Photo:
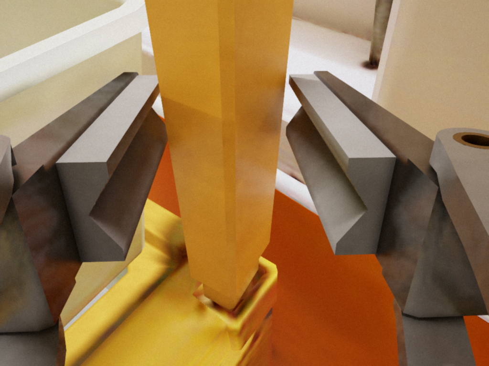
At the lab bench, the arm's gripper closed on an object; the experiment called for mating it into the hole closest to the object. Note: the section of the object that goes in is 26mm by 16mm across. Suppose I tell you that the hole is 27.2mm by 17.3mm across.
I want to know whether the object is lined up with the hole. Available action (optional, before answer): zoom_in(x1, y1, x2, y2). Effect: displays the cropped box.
zoom_in(60, 130, 290, 360)
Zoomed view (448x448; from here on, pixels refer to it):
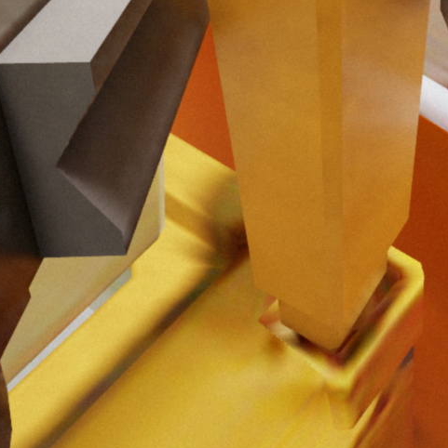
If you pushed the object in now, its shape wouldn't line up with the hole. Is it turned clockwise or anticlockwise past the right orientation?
It's turned anticlockwise past it.
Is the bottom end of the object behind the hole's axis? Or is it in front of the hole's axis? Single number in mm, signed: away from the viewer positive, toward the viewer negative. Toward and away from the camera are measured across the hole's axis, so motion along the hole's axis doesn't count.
0
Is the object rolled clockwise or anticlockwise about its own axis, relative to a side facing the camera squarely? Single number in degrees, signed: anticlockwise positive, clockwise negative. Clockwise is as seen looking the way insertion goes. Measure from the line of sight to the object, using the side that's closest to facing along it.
-32
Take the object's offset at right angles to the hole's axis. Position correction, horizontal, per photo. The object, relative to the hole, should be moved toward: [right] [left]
Right
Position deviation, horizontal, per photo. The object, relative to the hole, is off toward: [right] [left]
Left
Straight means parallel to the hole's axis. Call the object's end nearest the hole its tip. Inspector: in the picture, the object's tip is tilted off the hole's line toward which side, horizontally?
Left
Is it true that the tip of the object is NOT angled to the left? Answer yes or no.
no
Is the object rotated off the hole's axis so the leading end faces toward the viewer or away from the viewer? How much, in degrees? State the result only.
1 deg away
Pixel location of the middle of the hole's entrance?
(341, 295)
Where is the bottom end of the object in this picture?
(334, 292)
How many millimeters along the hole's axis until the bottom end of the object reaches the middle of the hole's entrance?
1 mm
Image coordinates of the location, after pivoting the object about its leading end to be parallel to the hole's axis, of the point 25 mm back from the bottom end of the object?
(326, 229)
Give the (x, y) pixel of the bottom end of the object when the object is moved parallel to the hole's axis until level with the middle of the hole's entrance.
(334, 294)
